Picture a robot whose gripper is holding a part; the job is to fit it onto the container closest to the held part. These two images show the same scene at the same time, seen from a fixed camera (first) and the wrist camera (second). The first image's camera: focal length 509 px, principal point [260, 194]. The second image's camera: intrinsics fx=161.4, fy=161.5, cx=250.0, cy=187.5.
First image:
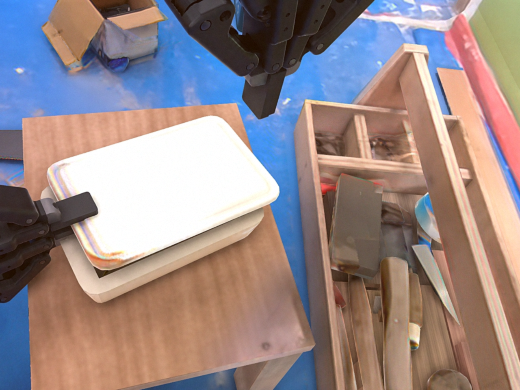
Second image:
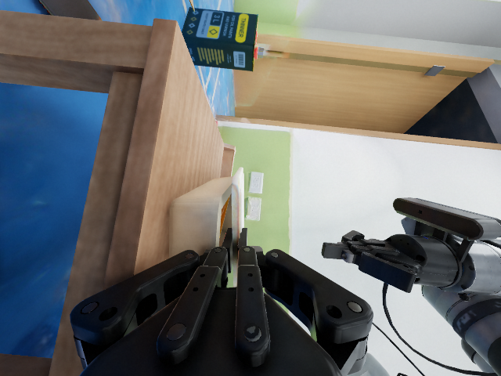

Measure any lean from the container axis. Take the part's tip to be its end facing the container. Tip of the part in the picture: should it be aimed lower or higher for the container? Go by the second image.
higher

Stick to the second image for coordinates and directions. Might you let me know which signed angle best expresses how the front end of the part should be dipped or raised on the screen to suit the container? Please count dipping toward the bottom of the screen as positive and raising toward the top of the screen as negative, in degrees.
-6°

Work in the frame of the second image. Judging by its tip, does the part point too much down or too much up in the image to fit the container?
down

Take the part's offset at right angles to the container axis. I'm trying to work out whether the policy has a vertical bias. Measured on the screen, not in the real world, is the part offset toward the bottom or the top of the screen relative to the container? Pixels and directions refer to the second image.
Top

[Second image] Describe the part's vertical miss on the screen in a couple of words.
Too far up

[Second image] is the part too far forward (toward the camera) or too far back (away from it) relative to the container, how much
too far back, 10.1 mm

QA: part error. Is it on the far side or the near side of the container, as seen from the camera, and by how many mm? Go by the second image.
Far side, 10.1 mm

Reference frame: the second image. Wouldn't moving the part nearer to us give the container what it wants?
Yes
